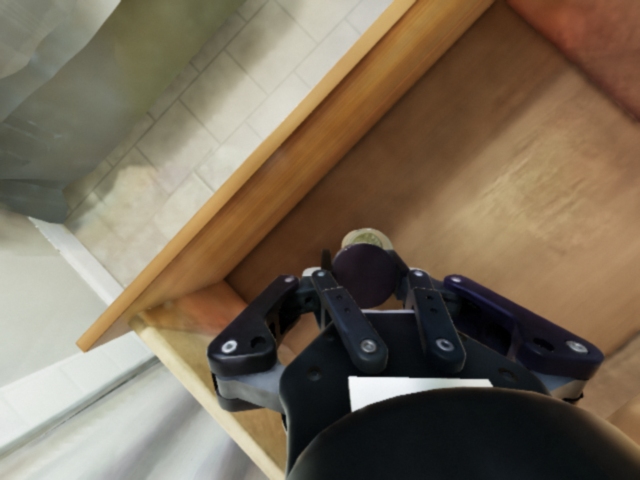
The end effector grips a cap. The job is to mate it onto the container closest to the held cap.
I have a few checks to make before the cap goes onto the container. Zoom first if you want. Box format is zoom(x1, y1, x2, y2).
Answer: zoom(310, 200, 430, 320)
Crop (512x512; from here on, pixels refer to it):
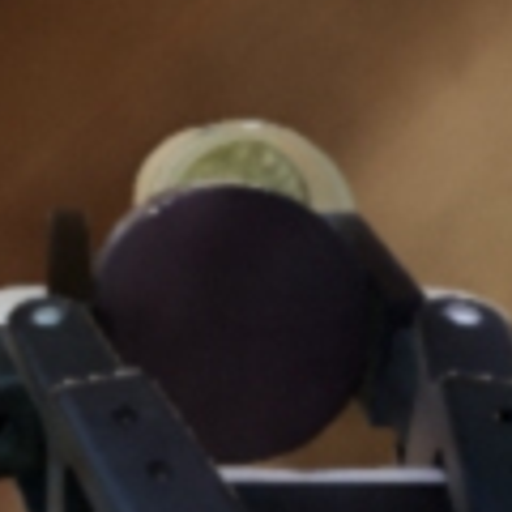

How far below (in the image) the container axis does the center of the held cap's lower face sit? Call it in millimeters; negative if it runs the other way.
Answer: 12.0

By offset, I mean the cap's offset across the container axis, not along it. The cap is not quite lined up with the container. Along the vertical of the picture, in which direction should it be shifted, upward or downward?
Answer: Upward

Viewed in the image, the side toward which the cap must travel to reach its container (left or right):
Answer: Right

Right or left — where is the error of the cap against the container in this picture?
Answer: Left

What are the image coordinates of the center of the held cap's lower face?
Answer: (216, 311)

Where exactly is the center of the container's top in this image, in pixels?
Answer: (253, 227)

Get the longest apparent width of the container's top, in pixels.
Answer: 205

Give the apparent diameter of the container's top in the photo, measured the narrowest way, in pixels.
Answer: 196

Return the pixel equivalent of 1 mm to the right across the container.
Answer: 5.3

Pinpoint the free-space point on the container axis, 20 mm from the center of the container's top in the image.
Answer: (271, 237)

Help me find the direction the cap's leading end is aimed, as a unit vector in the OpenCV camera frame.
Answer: [0.01, -0.05, 1.00]

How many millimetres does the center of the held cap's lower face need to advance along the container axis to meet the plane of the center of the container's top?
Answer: Can't tell exactly from nearly end-on: about 20 to 39 mm. A look from the side would help.

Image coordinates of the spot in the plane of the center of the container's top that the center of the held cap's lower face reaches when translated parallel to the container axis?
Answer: (203, 288)

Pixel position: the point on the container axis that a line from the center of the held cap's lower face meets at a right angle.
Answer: (275, 239)

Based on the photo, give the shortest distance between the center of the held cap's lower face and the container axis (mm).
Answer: 15.3
